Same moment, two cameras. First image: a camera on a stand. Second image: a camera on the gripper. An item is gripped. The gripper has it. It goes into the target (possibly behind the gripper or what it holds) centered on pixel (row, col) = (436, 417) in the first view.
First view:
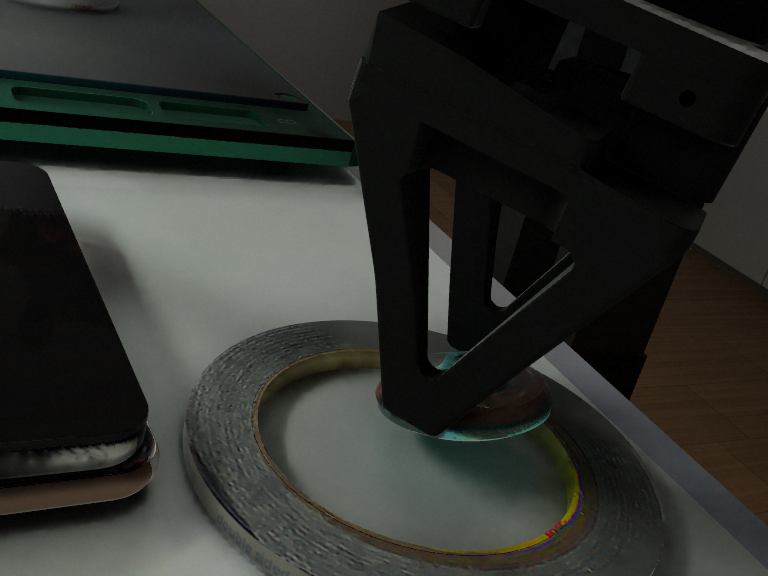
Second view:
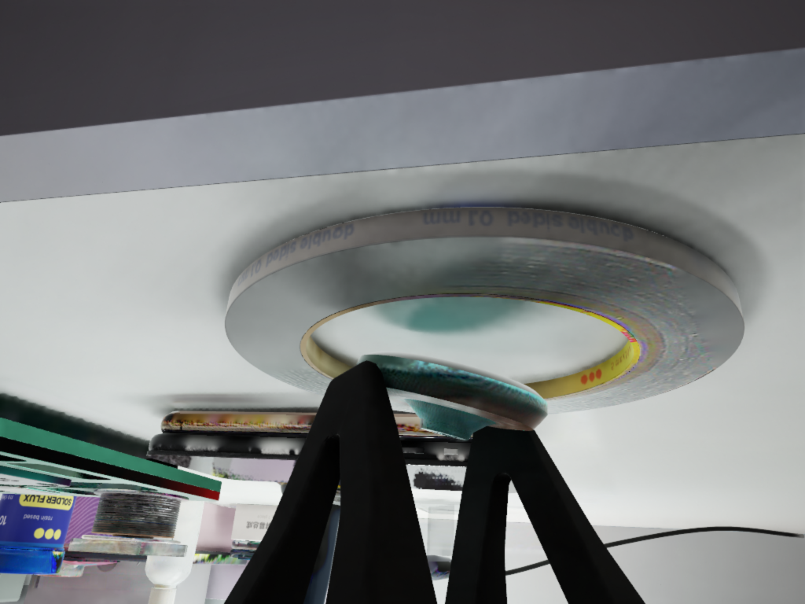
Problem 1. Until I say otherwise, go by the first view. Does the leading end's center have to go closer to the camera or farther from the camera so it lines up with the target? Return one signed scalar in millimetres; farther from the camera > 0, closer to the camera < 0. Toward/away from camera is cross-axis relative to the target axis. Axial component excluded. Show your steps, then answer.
The first view: leading end at (463, 409), target at (417, 436)
The second view: leading end at (453, 373), target at (464, 363)
Let g be the gap along the axis, d the offset away from the first view's camera, and s the offset to the right in the first view
s ≈ 8.7 mm
In the first view it looks 9.7 mm out along the axis: 0.84 g + 0.54 d - 0.01 s = 9.7
In the second view it looks -2.5 mm across the axis (right is positive): -0.85 d + 0.53 s = -2.5
Solving: g = 6.3 mm, d = 8.4 mm
Answer: -8.4
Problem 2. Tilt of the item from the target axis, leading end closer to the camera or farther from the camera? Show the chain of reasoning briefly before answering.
If it were straight, the item would be seen about 60° from end-on
It's seen about 66° from end-on
Its tail end leans 66 - 60 = 6° farther from the camera, so its leading end points closer to the camera
Answer: Closer
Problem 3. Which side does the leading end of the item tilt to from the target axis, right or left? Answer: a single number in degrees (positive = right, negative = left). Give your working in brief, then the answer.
Leading end at (463, 409)
10 mm back along its center line: (464, 371)
If it were straight, that would be at (473, 375)
The difference has a component of 10.1 px left
At about 4.11 px/mm, that's 10.1 / 4.11 = 2.5 mm
Its tail end leans asin(2.5 / 10) = 14° that way, so its leading end points right
Answer: 14
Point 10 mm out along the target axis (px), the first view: (428, 402)
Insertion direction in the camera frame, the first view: [-0.23, 0.88, 0.41]
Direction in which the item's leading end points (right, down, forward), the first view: [0.00, 0.96, 0.28]
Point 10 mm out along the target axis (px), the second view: (464, 402)
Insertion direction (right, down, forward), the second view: [0.05, -0.91, 0.41]
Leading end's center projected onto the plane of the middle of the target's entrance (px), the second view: (454, 347)
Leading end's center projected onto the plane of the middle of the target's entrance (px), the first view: (456, 429)
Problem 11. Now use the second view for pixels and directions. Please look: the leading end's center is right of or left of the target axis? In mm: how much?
2.6 mm left
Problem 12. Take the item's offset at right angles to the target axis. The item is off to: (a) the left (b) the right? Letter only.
a
